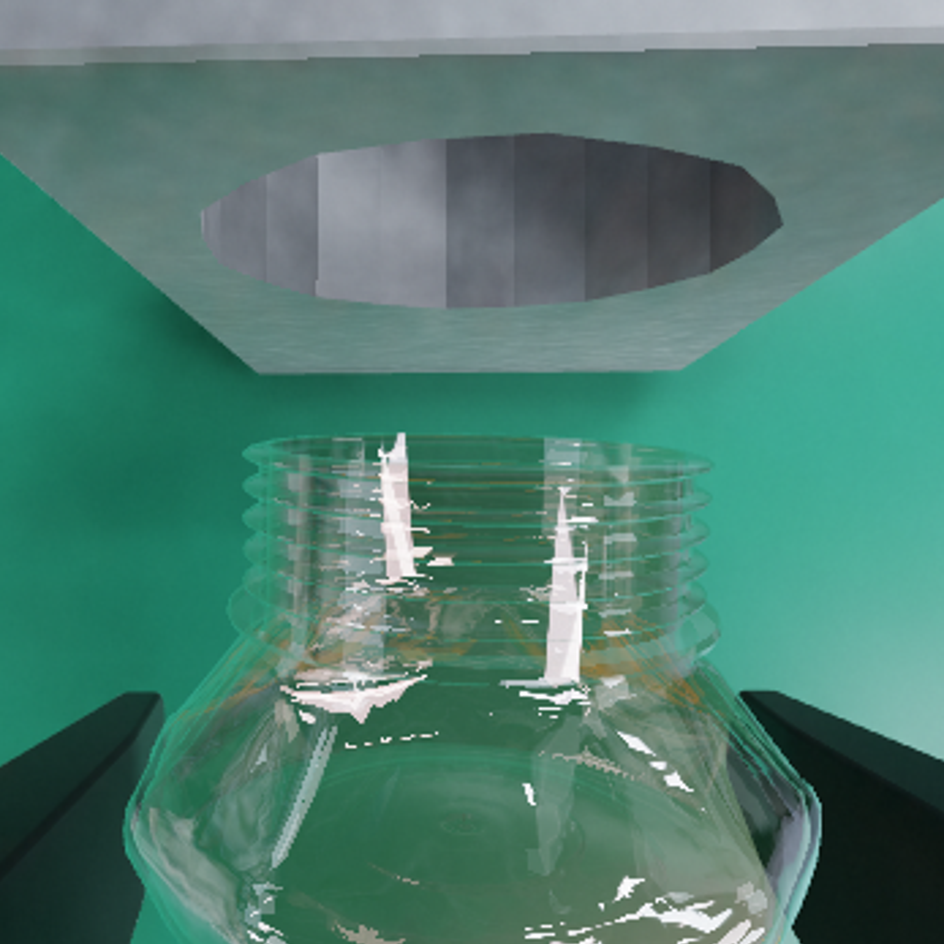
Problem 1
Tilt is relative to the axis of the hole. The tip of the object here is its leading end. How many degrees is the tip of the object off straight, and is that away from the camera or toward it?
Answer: 9°, toward the camera

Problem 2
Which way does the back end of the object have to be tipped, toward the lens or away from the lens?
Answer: Toward the lens

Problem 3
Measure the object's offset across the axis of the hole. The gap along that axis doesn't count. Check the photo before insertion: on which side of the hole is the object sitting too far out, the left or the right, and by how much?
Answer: The left, 0.8 mm

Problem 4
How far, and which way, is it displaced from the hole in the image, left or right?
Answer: 0.8 mm left

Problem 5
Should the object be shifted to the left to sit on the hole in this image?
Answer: No

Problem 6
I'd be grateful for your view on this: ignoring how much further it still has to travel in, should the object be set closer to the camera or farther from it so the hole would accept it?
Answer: farther

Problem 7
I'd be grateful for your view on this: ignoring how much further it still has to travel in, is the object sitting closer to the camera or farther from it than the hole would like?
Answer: closer

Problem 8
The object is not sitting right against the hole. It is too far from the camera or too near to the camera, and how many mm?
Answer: Too near to the camera, by 4.0 mm.

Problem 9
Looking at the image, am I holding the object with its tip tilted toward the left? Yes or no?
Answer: No

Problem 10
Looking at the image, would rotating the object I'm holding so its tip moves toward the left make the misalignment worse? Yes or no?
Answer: No

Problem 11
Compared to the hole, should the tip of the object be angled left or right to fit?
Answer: Left.
